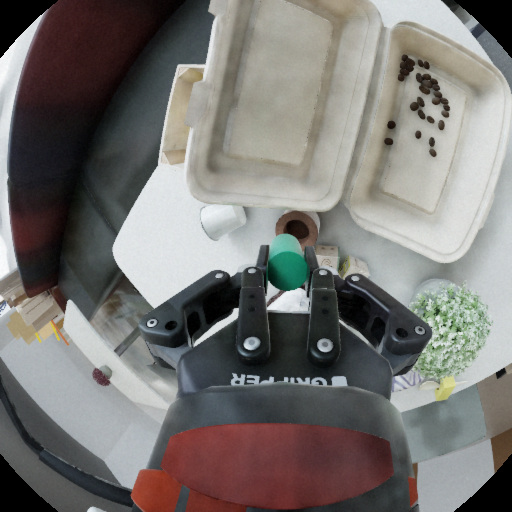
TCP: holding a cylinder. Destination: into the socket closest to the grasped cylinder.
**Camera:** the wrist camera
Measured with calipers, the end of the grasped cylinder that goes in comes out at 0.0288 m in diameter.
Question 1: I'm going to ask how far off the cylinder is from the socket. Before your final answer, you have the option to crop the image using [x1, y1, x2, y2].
[220, 210, 350, 340]
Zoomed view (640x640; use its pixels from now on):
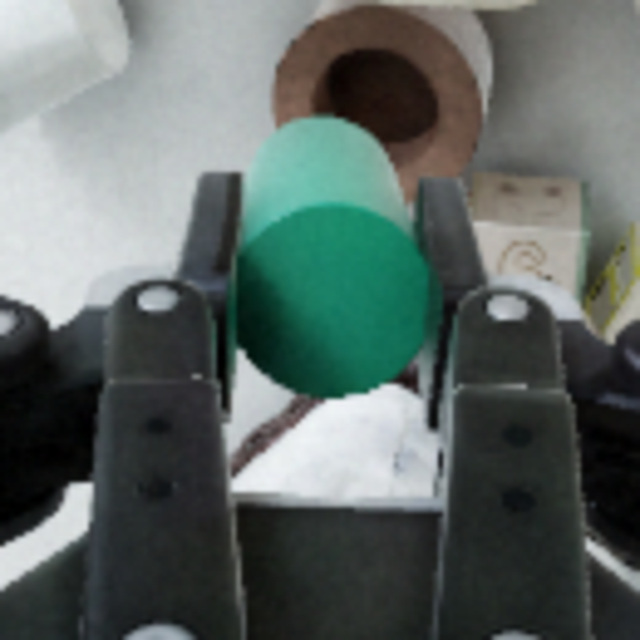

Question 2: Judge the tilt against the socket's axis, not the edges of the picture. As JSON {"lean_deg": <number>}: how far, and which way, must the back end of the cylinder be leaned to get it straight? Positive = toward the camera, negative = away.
{"lean_deg": -15}

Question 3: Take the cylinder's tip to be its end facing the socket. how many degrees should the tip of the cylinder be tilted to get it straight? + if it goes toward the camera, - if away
+15°
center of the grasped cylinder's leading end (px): (321, 191)
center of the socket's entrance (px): (375, 110)
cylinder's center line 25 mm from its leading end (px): (323, 228)
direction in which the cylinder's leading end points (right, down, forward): [0.11, -0.28, 0.96]
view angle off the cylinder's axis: 14°
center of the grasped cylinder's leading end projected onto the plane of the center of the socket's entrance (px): (365, 100)
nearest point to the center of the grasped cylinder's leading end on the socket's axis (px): (332, 203)
